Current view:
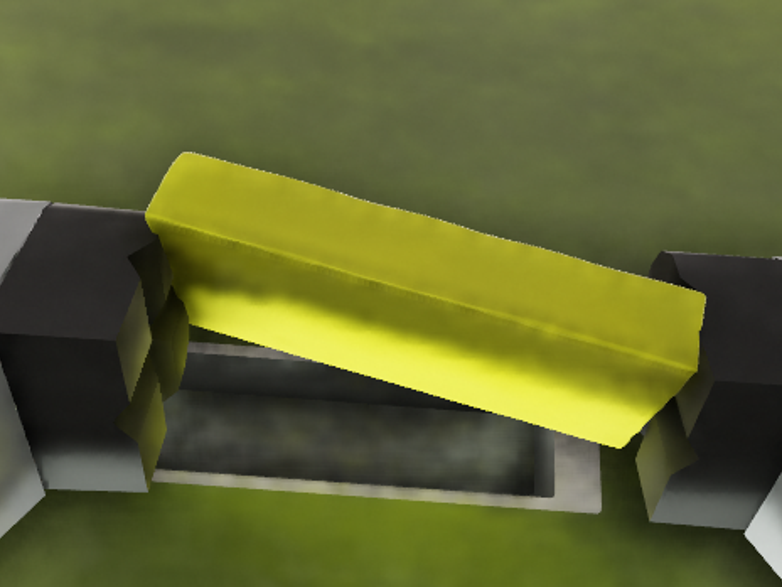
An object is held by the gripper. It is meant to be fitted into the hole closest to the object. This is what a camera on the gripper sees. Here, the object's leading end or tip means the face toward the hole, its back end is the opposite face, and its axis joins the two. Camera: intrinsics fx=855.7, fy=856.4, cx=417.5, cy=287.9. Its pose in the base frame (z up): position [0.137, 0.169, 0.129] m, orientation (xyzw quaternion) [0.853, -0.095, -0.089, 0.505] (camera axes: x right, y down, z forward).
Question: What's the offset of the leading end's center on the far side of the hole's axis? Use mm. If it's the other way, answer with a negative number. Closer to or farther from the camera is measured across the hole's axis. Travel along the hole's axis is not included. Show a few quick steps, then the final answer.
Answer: Leading end at (410, 354), hole at (320, 419)
Gap along the axis ≈ 10.1 mm
Pushed straight in, it lands at (405, 392)
Its miss has a component of 27.7 px to the far side
Scale that way ≈ 9.01 px/mm
Offset = 27.7 / 9.01 = 3.1 mm
Answer: 3.1
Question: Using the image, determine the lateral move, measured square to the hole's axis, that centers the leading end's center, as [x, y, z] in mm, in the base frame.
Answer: [-8.2, 2.7, 3.7]
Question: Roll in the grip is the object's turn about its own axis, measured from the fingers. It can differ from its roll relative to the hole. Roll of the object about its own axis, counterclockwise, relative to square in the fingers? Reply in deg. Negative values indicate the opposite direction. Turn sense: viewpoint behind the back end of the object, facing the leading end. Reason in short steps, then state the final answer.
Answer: Across its leading end, its midline runs from (198, 293) to (628, 416)
Square in the fingers, that would run from (184, 338) to (630, 368)
So it's rolled about 13° clockwise
Answer: -13
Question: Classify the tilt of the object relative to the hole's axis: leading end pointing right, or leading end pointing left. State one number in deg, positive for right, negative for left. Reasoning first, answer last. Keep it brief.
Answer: Leading end at (410, 354)
10 mm back along its center line: (417, 307)
If it were straight, that would be at (416, 306)
The difference has a component of 1.5 px right
At about 11.65 px/mm, that's 1.5 / 11.65 = 0.1 mm
Its back end leans asin(0.1 / 10) = 1° that way, so its leading end points left
Answer: -1
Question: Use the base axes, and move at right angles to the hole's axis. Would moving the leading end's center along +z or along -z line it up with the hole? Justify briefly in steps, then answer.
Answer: Move right ≈ -8.9 mm, along [0.95, -0.31, -0.07]
Move to the far side ≈ -3.1 mm, along [-0.07, 0.02, -1.00]
z: -8.9 × -0.07 + -3.1 × -1.0 = 3.7 mm
Answer: +z
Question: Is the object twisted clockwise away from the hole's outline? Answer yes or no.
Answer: Yes
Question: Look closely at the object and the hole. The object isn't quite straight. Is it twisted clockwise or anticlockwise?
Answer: clockwise
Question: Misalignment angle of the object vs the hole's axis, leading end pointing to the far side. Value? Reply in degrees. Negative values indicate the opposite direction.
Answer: 1
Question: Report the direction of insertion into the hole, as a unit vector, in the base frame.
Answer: [-0.31, -0.95, 0.00]
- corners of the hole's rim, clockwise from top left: (97, 345), (553, 380), (555, 498), (66, 462)
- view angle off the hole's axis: 20°
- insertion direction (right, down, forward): [-0.06, 0.47, 0.88]
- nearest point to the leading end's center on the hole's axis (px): (315, 383)
